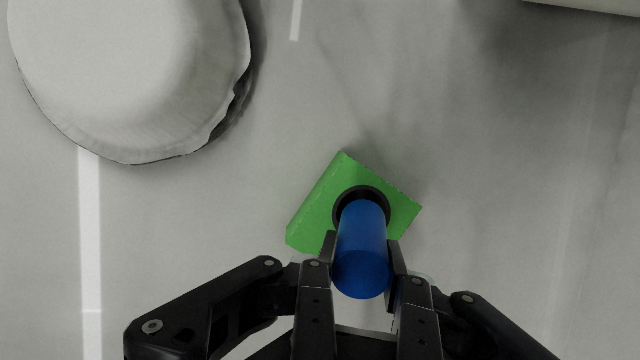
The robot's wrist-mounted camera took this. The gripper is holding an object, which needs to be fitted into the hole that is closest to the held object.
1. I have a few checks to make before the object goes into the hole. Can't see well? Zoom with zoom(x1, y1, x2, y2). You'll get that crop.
zoom(290, 160, 450, 320)
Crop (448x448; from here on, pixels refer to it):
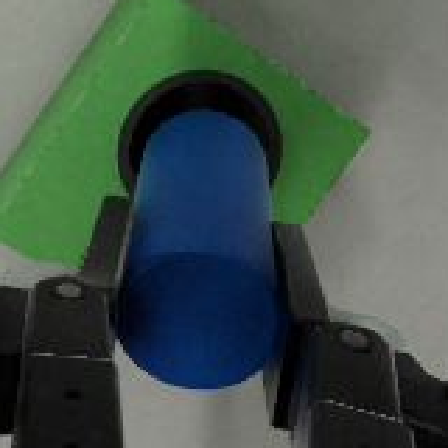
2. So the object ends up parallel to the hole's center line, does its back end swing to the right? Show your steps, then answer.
Leading end at [203, 165]
50 mm back along its center line: [197, 286]
If it were straight, that would be at [265, 247]
The difference has a component of 63.4 px to the left
At about 5.34 px/mm, that's 63.4 / 5.34 = 11.9 mm
Its back end leans asin(11.9 / 50) = 14° that way, so its leading end points to the right
=> yes
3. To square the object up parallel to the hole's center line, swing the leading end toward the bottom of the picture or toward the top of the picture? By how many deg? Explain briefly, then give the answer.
Leading end at [203, 165]
50 mm back along its center line: [197, 286]
If it were straight, that would be at [265, 247]
The difference has a component of 41.8 px toward the bottom of the picture
At about 5.12 px/mm, that's 41.8 / 5.12 = 8.2 mm
Its back end leans asin(8.2 / 50) = 9° that way, so its leading end points toward the top of the picture
=> down, 9°
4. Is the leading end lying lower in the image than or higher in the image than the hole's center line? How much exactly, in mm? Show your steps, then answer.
Leading end at [203, 165], hole at [200, 151]
Gap along the axis ≈ 4.3 mm
Pushed straight in, it lands at [199, 160]
Its miss has a component of 8.3 px toward the bottom of the picture
Scale that way ≈ 3.93 px/mm
Offset = 8.3 / 3.93 = 2.1 mm
=> lower, 2.1 mm
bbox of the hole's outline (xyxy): [129, 82, 269, 219]
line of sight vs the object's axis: 27°
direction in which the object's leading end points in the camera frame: [0.15, -0.33, 0.93]
